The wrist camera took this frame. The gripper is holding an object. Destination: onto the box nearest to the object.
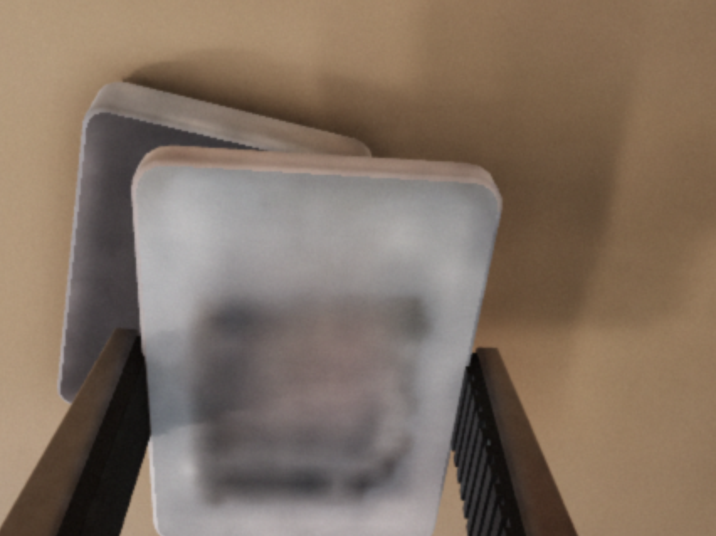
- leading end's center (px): (306, 360)
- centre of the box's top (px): (201, 300)
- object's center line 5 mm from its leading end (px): (306, 376)
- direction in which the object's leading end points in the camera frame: [-0.05, -0.50, 0.87]
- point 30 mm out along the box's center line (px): (182, 397)
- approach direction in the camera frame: [-0.04, -0.58, 0.81]
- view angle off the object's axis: 38.8 deg
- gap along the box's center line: 24 mm
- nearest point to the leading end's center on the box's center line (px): (186, 376)
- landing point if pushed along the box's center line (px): (307, 285)

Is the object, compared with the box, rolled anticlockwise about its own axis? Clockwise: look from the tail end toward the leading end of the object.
yes

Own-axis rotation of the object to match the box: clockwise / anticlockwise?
clockwise

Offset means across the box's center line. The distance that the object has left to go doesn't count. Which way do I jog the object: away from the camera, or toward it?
away

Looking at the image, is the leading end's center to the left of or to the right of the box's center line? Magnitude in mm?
right, 24 mm

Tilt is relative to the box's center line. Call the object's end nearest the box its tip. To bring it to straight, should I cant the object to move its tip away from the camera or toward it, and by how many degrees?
Tip toward the camera, 5.6°

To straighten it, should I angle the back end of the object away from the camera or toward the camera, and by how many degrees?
Away from the camera, 5.6 degrees

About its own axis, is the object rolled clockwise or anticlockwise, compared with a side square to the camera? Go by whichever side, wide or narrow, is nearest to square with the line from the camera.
clockwise
